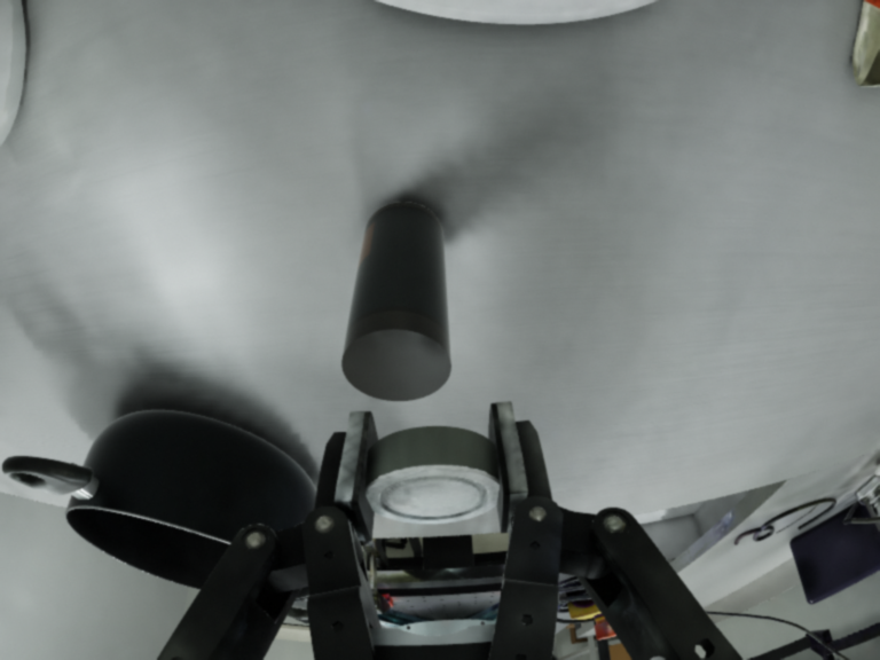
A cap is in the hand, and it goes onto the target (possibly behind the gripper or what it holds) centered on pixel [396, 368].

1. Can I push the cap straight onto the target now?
Not yet. Move the cap 12 mm left and 4 mm away from the camera. Then push it straight on.
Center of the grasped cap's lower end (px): (432, 461)
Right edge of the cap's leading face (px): (497, 459)
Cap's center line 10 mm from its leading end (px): (433, 491)
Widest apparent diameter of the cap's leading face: 132 px
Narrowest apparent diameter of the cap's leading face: 63 px
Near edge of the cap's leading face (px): (435, 425)
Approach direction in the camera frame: [-0.03, -0.70, 0.71]
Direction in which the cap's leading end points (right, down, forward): [-0.05, -0.71, 0.70]
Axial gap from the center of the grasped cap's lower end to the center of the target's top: 40 mm
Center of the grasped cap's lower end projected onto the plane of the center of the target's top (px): (430, 362)
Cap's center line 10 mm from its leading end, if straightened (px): (433, 491)
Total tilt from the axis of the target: 1°
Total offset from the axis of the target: 13 mm
